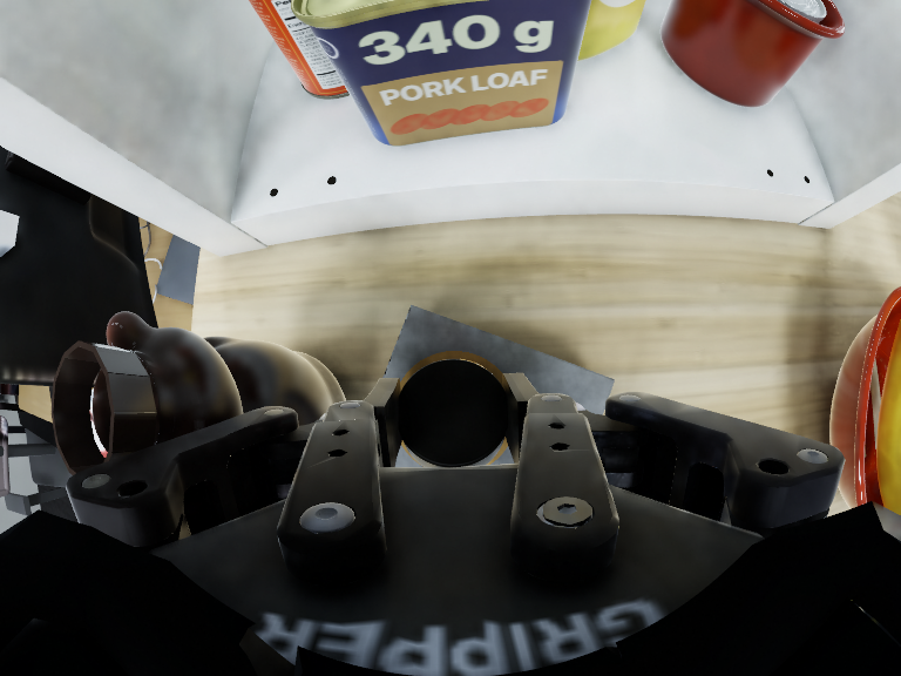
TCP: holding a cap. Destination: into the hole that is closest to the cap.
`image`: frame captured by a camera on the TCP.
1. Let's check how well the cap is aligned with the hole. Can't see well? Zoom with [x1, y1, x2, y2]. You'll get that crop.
[340, 290, 590, 540]
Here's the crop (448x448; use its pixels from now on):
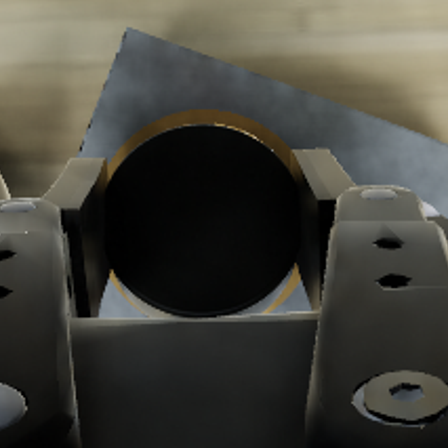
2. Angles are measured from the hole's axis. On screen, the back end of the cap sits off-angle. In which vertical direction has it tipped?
Up
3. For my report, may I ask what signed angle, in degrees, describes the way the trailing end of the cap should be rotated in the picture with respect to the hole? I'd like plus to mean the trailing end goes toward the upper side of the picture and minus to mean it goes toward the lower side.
-22°
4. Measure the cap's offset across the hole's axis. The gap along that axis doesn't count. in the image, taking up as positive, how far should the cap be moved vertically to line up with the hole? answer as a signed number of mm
+3 mm
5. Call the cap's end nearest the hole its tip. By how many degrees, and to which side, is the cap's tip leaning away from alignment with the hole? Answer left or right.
4 degrees, left
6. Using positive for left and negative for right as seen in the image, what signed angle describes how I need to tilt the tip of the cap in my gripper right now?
-4°
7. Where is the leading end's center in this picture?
(203, 239)
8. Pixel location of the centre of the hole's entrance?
(203, 222)
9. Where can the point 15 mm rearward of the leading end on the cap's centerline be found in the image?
(201, 218)
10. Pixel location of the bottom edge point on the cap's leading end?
(202, 333)
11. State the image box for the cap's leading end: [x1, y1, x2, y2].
[109, 153, 297, 333]
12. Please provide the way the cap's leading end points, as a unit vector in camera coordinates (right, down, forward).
[0.03, 0.48, 0.88]
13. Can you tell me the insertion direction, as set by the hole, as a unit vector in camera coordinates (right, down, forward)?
[0.10, 0.12, 0.99]
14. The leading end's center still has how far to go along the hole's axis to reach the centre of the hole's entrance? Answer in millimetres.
Unclear from nearly end-on: probably 5 to 21 mm. A side view would settle it.
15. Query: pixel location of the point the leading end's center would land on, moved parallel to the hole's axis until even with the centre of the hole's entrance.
(207, 235)
